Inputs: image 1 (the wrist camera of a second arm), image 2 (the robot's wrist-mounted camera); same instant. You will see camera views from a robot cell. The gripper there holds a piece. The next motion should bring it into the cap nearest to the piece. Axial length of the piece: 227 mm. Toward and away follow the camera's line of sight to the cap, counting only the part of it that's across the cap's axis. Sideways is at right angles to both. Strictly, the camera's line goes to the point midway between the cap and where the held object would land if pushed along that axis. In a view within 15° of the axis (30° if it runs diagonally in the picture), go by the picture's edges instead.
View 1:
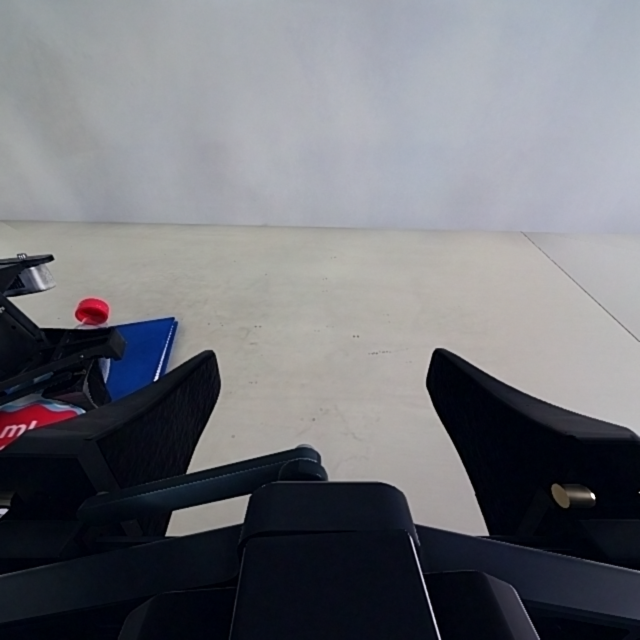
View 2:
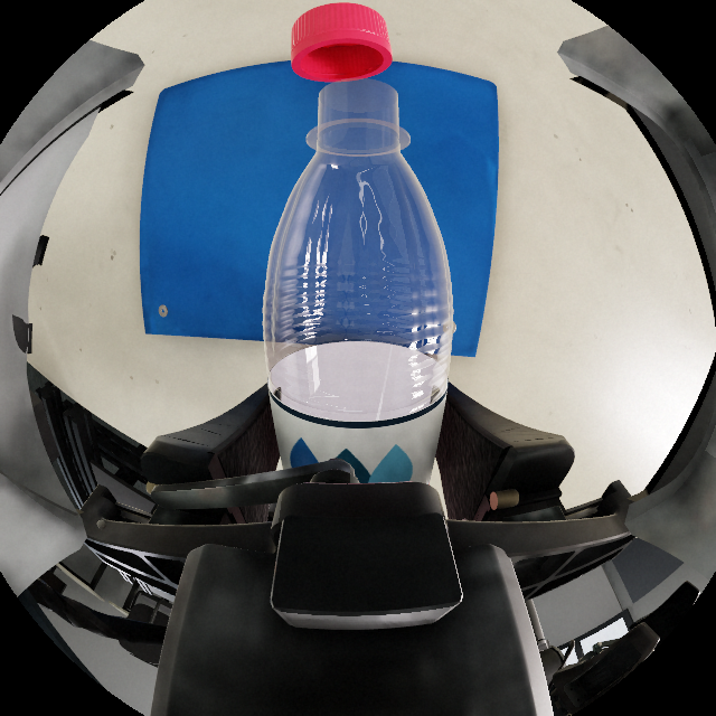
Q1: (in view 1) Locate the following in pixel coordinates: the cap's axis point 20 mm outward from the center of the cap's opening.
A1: (88, 327)
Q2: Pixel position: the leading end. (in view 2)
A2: (358, 97)
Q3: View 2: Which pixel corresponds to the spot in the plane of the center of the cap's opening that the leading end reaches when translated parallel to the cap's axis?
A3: (355, 66)
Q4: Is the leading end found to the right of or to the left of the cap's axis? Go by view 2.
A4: right
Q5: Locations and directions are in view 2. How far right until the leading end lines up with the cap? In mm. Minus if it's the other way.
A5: -4.2
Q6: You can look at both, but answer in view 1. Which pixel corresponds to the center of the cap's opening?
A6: (91, 316)
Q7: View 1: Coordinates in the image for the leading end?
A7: (95, 324)
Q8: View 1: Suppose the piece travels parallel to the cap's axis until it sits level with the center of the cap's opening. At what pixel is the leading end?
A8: (97, 317)
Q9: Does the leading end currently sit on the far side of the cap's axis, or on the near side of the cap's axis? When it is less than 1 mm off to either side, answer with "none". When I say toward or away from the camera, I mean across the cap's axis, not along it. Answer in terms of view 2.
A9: far side
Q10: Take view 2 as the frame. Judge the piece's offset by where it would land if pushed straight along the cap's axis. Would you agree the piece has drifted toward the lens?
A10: No
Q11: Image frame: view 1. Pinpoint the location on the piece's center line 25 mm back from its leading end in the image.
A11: (88, 338)
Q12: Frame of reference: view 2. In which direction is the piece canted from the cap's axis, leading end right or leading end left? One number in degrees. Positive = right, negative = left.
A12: 4
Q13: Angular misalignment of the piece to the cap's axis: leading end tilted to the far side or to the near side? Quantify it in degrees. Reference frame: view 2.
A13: 6° to the far side
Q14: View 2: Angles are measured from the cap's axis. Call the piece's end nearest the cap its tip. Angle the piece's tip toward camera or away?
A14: toward
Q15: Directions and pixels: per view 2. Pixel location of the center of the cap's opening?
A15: (342, 62)
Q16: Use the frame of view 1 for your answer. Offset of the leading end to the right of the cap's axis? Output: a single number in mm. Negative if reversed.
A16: 5.5
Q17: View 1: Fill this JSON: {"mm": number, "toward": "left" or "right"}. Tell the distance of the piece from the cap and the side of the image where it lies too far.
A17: {"mm": 5.5, "toward": "right"}
